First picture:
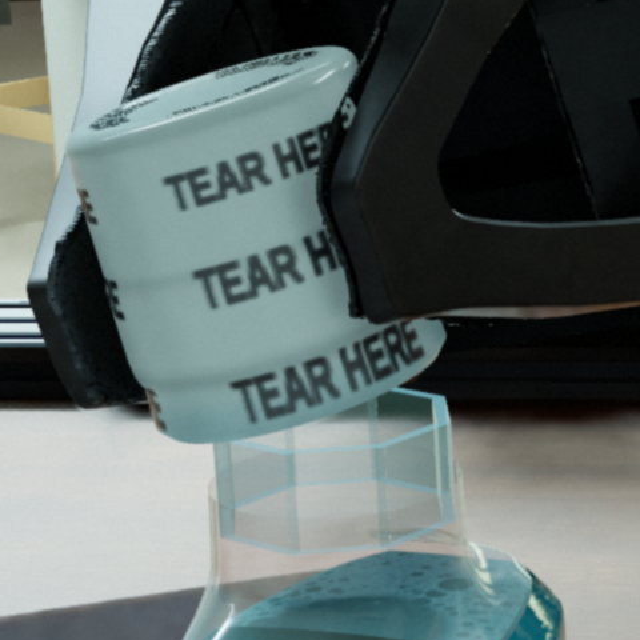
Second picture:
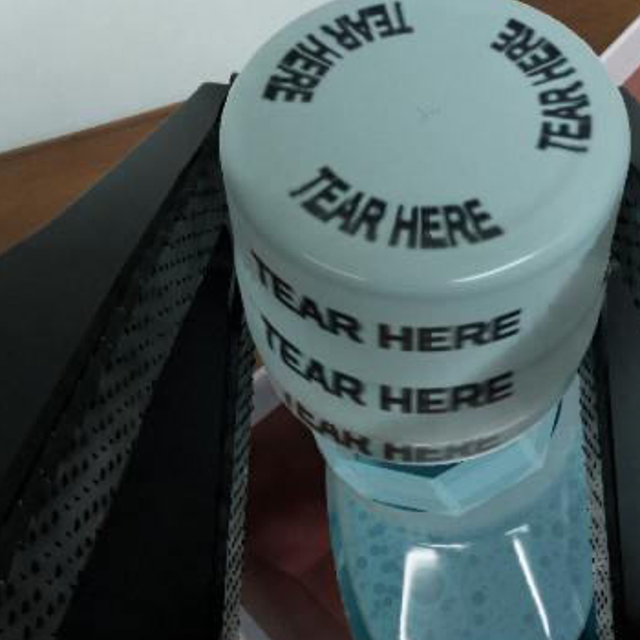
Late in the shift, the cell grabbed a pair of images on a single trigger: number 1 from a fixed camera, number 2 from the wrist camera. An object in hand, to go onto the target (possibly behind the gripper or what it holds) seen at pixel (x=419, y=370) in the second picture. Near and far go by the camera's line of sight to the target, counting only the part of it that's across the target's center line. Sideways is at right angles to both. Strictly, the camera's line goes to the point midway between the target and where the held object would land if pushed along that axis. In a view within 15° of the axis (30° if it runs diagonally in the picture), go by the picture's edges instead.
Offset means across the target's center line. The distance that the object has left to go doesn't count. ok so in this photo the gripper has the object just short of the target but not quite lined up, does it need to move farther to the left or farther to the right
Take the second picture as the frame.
farther to the left

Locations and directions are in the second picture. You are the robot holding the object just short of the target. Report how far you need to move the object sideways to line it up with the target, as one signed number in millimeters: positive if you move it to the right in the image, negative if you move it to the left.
-3 mm

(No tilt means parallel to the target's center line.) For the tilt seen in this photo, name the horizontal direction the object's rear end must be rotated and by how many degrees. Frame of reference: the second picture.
Left, 14°

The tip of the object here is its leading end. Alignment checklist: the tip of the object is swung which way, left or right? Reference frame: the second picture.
left

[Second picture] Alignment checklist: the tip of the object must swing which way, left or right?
right

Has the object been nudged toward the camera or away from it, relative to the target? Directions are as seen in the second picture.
Away from it

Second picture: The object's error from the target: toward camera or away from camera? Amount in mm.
Away from camera, 3 mm.

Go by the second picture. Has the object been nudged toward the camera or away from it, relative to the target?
Away from it
